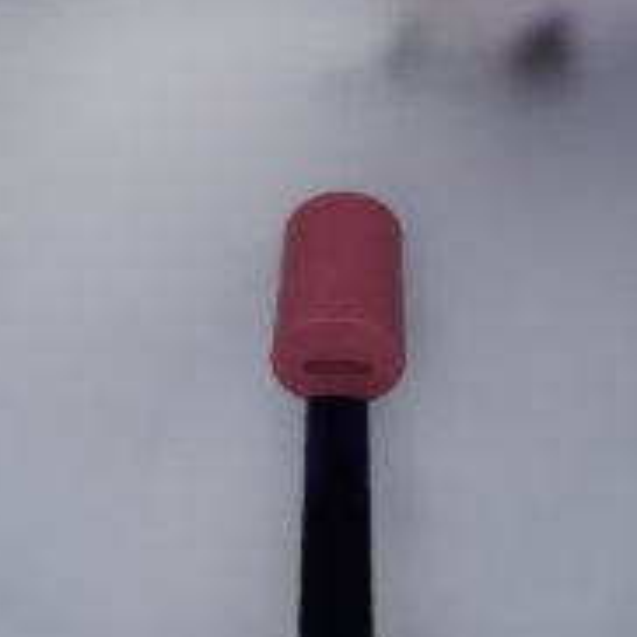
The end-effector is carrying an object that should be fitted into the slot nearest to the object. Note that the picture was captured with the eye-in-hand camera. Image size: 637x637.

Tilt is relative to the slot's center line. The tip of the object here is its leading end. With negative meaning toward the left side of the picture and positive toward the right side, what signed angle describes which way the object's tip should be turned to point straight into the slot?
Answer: +2°
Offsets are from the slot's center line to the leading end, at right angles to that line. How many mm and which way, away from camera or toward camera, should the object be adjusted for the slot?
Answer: 3 mm toward the camera.
